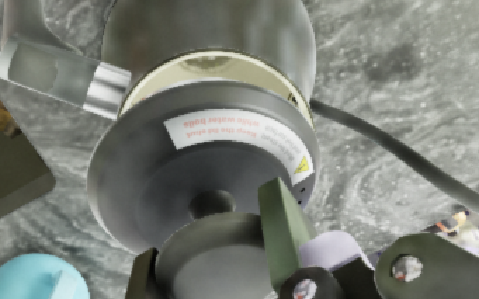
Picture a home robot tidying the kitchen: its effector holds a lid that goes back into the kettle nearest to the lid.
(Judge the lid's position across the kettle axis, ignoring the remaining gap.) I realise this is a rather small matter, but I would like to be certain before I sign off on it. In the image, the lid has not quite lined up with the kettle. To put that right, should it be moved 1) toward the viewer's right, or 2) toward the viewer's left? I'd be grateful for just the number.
1
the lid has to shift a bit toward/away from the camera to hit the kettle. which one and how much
away, 3.7 mm
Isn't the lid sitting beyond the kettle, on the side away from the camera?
No
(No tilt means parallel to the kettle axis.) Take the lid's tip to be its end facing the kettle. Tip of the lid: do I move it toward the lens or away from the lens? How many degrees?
Away from the lens, 16°
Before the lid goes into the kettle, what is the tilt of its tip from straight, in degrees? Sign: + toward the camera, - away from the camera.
+16°
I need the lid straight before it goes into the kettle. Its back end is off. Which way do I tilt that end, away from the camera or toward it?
Toward the camera.
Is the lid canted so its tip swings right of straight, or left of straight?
Left
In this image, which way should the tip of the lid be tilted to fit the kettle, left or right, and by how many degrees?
Right, 8 degrees
